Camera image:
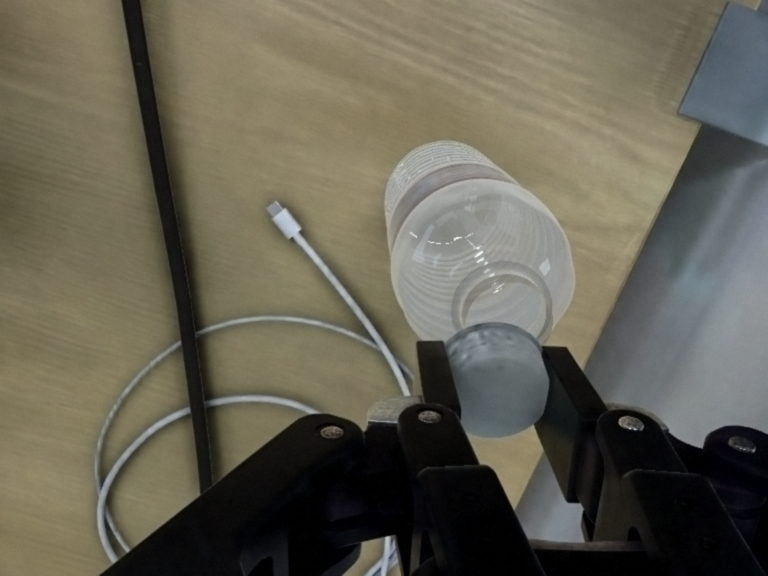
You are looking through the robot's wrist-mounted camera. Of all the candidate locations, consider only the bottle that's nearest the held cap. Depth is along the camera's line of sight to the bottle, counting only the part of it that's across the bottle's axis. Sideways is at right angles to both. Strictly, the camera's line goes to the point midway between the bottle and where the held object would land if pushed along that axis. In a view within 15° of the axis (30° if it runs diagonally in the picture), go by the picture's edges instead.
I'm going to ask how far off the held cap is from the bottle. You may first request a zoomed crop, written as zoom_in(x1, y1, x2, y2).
zoom_in(340, 210, 580, 450)
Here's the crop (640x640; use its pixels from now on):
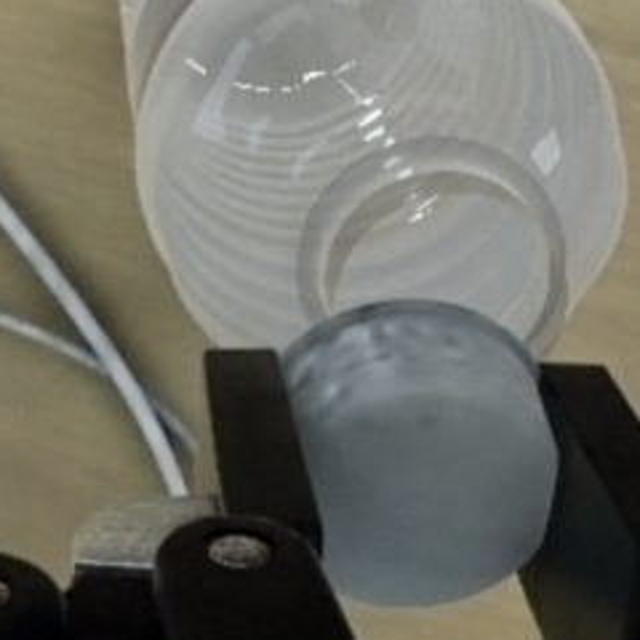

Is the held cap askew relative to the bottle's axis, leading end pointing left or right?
Right

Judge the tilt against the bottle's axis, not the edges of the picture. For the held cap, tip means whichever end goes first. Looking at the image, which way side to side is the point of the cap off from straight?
Right

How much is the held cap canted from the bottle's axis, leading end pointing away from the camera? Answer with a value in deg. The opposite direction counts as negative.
-9

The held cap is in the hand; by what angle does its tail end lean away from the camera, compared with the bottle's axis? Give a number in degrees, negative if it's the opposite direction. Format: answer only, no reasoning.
9
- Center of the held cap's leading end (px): (398, 424)
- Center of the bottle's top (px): (436, 279)
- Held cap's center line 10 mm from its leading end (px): (414, 489)
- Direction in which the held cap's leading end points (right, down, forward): [-0.01, -0.49, 0.87]
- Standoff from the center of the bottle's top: 29 mm
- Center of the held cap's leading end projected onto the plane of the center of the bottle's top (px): (354, 310)
